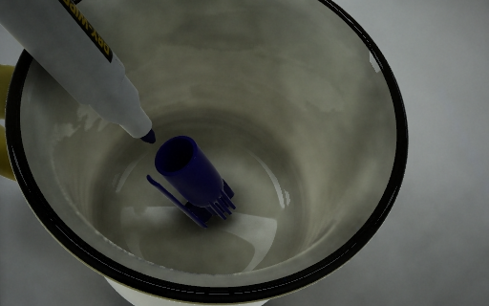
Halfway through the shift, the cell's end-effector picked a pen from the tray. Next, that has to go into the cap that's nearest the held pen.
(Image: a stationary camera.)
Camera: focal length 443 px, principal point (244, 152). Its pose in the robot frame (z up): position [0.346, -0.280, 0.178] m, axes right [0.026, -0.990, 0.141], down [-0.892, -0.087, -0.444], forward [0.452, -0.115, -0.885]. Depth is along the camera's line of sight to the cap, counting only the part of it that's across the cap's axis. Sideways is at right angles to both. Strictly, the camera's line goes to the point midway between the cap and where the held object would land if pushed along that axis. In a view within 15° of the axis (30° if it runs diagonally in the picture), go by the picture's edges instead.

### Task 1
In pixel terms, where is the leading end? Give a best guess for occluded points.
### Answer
(153, 142)
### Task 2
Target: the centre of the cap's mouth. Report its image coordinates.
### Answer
(175, 154)
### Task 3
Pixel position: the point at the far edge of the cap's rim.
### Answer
(165, 144)
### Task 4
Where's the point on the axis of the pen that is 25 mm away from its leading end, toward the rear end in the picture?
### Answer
(107, 90)
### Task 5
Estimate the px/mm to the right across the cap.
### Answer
3.1
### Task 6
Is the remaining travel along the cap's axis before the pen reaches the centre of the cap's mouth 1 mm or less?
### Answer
no
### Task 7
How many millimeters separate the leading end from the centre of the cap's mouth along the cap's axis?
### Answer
10.5 mm
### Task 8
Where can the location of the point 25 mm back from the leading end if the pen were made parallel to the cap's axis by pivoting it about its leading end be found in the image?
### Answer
(106, 90)
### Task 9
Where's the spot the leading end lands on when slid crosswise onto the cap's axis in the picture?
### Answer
(159, 137)
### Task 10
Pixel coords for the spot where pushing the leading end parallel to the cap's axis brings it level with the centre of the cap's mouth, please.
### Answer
(169, 159)
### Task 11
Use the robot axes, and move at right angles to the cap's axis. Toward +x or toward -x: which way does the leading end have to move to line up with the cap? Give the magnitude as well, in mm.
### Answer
1.5 mm +x
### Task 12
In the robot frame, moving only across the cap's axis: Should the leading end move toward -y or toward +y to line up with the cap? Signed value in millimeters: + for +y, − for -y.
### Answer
-1.6
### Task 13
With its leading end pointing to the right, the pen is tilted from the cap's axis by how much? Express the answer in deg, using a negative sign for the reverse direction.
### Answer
-1
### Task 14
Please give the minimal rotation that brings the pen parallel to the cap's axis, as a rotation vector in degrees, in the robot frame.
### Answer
[-1, 0, 0]
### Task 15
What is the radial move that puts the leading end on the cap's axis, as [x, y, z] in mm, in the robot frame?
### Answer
[1.5, -1.6, 0.7]
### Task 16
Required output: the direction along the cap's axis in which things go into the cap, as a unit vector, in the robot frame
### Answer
[-0.11, -0.47, -0.87]
